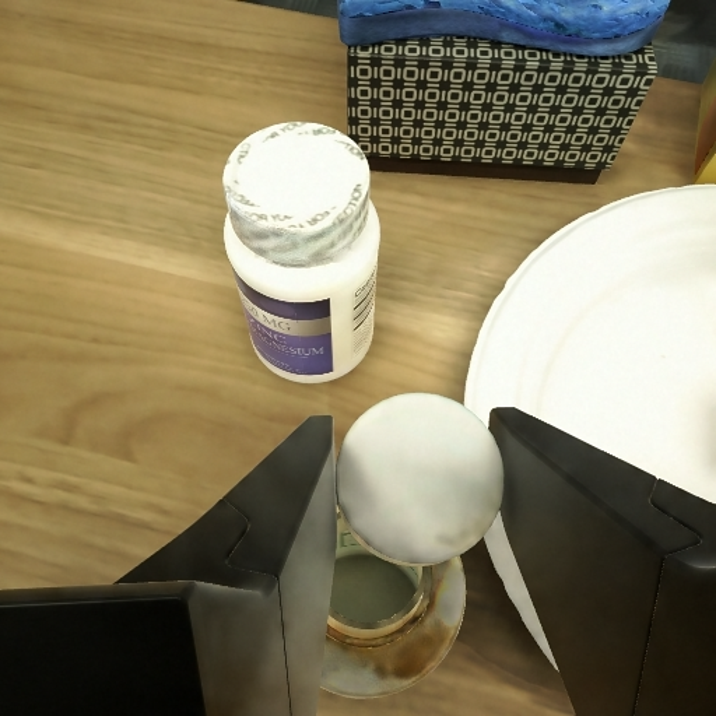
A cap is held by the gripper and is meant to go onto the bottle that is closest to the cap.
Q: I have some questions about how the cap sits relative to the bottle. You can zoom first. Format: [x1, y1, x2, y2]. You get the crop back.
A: [250, 240, 640, 630]
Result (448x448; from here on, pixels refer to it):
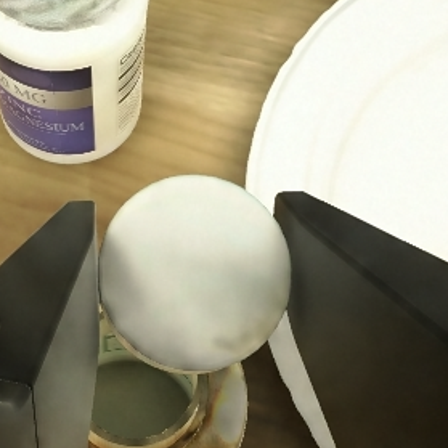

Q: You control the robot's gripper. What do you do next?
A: Tilt the cap's tail end 11.3 degrees up in the image, pivoting on its bottom. Shift the cap 8 mm left and 11 mm down in the image. Then slide it straight on.

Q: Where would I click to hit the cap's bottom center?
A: x=188, y=277

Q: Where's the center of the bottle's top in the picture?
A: x=134, y=371

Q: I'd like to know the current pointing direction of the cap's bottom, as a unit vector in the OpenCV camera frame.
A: [0.00, 0.28, 0.96]

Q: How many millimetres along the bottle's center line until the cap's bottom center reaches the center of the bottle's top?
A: Can't tell exactly when looking along the axis: roughly 6 to 19 mm. A side view would settle it.

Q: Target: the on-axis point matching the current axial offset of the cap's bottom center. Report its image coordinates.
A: x=136, y=356

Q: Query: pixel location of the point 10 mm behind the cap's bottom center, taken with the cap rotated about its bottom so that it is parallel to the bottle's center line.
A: x=194, y=255

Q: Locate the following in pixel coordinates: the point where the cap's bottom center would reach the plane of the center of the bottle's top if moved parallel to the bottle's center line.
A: x=182, y=299
